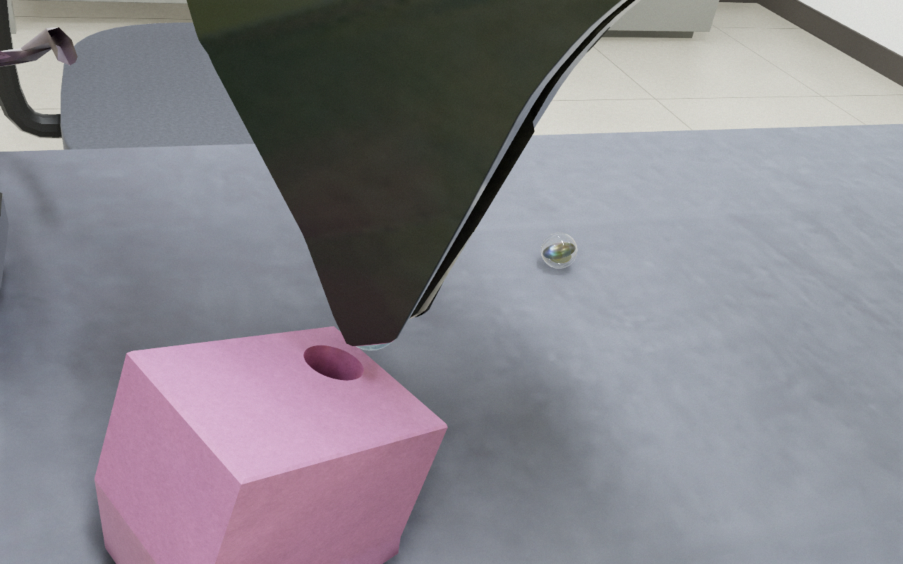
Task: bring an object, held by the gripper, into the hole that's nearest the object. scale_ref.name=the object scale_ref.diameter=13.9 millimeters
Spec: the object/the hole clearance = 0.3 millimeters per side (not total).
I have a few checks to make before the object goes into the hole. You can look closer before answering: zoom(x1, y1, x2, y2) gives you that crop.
zoom(230, 250, 420, 440)
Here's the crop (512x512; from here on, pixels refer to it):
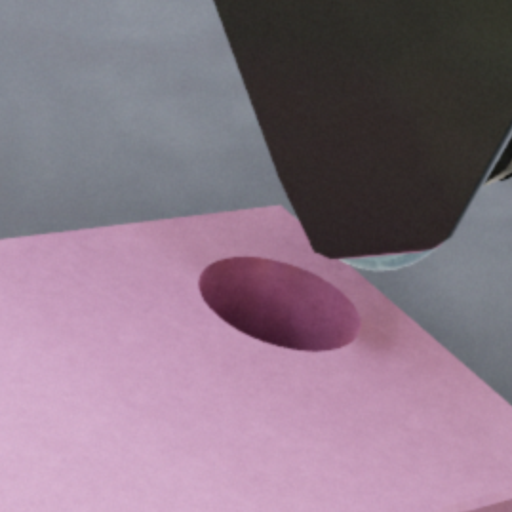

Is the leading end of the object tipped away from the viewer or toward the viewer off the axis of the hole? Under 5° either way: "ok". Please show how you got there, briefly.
If it were straight, the object would be seen about 63° from end-on
It's seen about 66° from end-on
Its back end leans 66 - 63 = 3° away from the viewer, so its leading end points toward the viewer
So: ok

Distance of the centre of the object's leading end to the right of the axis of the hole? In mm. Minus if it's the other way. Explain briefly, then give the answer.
Leading end at (366, 262), hole at (280, 302)
Gap along the axis ≈ 4.4 mm
Pushed straight in, it lands at (351, 303)
Its miss has a component of 66.7 px to the right
Scale that way ≈ 11.51 px/mm
Offset = 66.7 / 11.51 = 5.8 mm
So: 5.8

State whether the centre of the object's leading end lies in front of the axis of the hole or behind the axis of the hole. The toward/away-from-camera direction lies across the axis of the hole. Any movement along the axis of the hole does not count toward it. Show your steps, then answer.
Leading end at (366, 262), hole at (280, 302)
Gap along the axis ≈ 4.4 mm
Pushed straight in, it lands at (351, 303)
Its miss has a component of 22.6 px away from the viewer
Scale that way ≈ 5.5 px/mm
Offset = 22.6 / 5.5 = 4.1 mm
So: Behind

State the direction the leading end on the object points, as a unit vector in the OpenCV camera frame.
[-0.20, 0.93, 0.32]

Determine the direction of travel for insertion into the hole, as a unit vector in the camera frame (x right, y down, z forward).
[-0.35, 0.87, 0.36]
